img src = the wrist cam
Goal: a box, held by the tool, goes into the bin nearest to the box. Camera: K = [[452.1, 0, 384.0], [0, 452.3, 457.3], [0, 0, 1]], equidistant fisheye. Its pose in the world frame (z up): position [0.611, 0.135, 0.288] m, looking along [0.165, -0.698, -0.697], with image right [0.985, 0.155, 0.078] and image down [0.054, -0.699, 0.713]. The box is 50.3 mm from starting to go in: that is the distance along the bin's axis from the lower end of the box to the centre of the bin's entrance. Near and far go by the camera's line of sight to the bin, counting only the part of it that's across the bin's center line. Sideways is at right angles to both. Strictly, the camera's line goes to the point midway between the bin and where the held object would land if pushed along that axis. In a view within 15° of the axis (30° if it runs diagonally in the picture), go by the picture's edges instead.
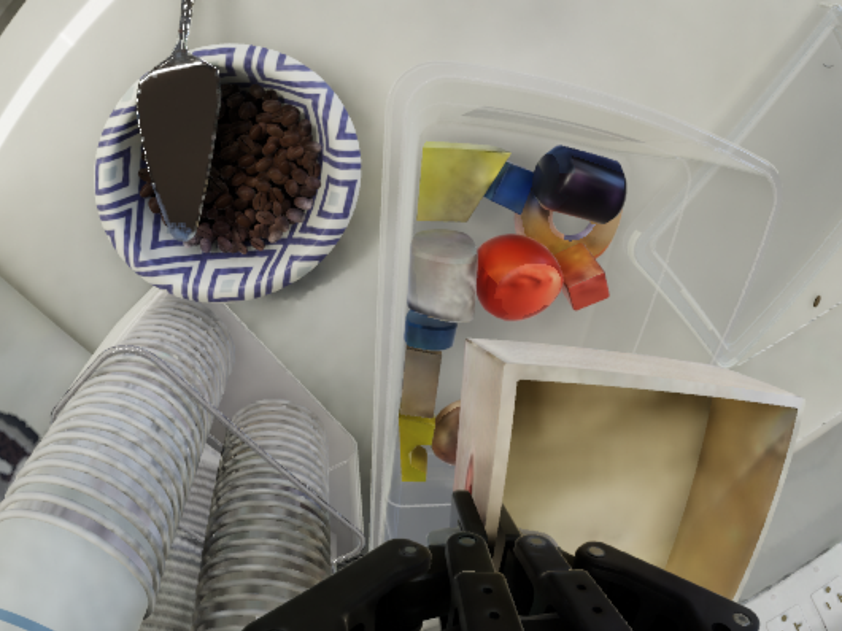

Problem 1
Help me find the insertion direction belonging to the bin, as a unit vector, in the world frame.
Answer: [0.00, 0.00, -1.00]
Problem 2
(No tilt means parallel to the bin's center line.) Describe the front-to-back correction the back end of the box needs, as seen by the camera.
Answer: Leaning away from the camera
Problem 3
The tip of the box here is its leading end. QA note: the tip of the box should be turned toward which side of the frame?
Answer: Right
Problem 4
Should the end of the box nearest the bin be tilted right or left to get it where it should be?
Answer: right
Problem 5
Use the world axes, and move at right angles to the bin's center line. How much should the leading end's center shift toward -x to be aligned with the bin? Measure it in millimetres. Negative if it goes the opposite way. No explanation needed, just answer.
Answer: -2.8
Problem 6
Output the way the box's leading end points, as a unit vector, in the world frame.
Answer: [0.13, -0.39, -0.91]
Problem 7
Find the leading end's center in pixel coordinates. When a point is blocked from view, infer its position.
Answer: (587, 487)
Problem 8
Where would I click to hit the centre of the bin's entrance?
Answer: (558, 418)
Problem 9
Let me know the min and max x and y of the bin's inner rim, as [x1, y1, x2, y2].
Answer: [380, 77, 780, 576]
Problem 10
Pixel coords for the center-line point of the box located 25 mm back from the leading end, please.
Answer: (609, 512)
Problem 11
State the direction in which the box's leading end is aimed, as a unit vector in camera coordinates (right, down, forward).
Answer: [-0.01, -0.37, 0.93]
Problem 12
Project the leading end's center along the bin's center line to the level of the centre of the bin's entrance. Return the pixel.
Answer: (554, 418)
